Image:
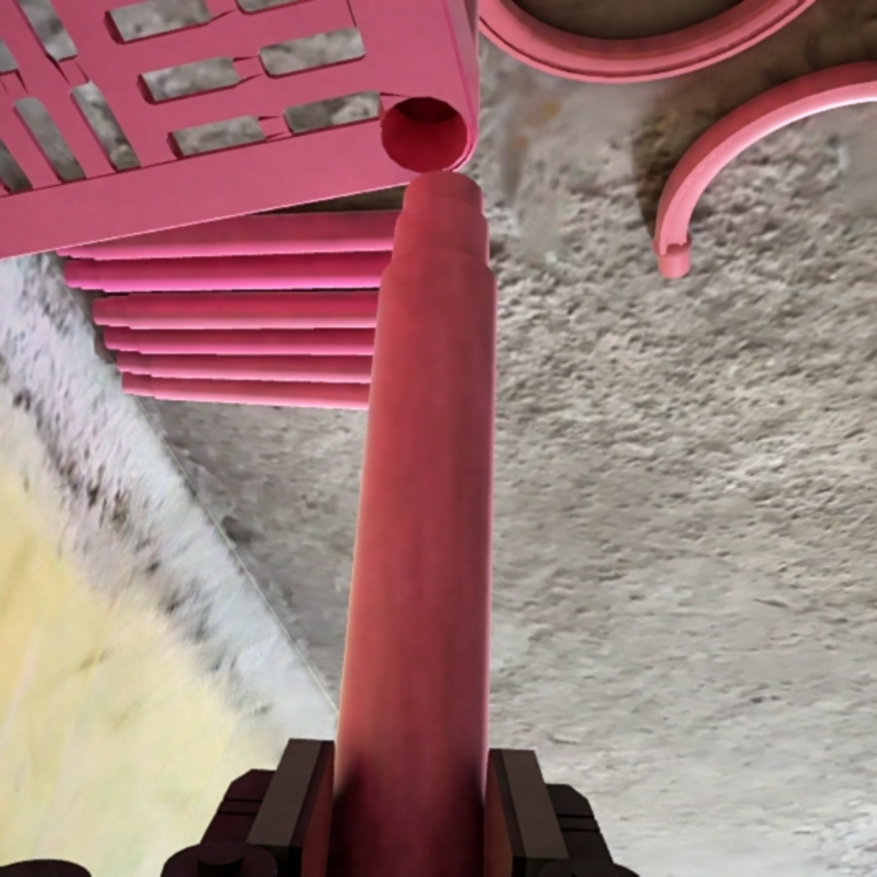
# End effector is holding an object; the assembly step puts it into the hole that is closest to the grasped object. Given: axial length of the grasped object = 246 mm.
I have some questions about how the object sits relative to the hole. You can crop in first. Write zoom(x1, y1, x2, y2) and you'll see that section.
zoom(230, 0, 760, 530)
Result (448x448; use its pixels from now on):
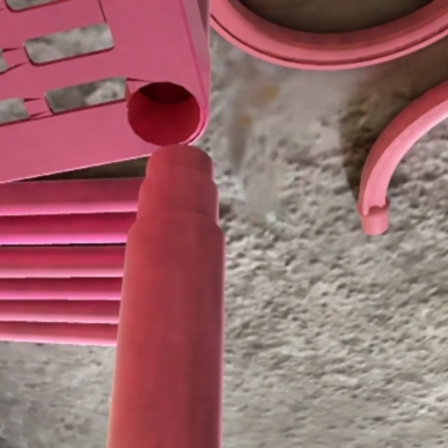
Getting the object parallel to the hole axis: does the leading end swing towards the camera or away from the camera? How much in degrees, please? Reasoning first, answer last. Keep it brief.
If it were straight, the object would be seen about 37° from end-on
It's seen about 47° from end-on
Its tail end leans 47 - 37 = 10° away from the camera, so its leading end points towards the camera
=> Away, 10°
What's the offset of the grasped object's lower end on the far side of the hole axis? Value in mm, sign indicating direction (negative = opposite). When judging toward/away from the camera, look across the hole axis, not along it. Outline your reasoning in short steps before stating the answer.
Leading end at [180, 168], hole at [163, 114]
Gap along the axis ≈ 28.5 mm
Pushed straight in, it lands at [184, 107]
Its miss has a component of 8.8 px towards the camera
Scale that way ≈ 3.06 px/mm
Offset = 8.8 / 3.06 = 2.9 mm
=> -2.9
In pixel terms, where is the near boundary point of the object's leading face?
[183, 143]
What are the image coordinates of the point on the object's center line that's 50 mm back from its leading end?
[171, 328]
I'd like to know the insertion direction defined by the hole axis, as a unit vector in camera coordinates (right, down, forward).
[0.04, -0.77, 0.64]
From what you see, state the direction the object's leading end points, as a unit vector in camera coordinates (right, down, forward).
[0.05, -0.87, 0.49]
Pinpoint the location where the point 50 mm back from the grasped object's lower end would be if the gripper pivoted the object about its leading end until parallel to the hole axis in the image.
[171, 305]
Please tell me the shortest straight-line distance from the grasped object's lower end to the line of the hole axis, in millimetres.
6.5 mm
